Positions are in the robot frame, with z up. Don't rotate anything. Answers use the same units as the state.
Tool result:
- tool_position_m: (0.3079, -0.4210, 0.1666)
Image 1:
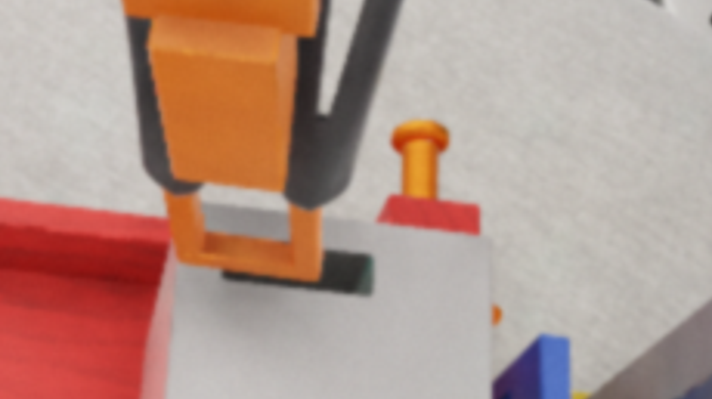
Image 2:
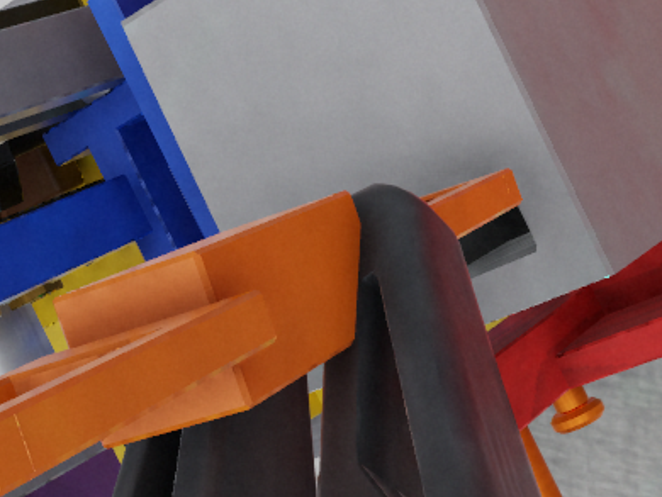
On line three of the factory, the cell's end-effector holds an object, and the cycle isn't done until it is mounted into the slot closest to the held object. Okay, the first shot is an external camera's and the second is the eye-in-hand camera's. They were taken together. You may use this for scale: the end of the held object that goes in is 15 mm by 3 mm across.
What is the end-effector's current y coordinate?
-0.4210

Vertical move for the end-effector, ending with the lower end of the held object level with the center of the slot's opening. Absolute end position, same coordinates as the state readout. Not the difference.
(0.3079, -0.4210, 0.1574)

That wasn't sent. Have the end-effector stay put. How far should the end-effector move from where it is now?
(0.0000, 0.0000, 0.0000)
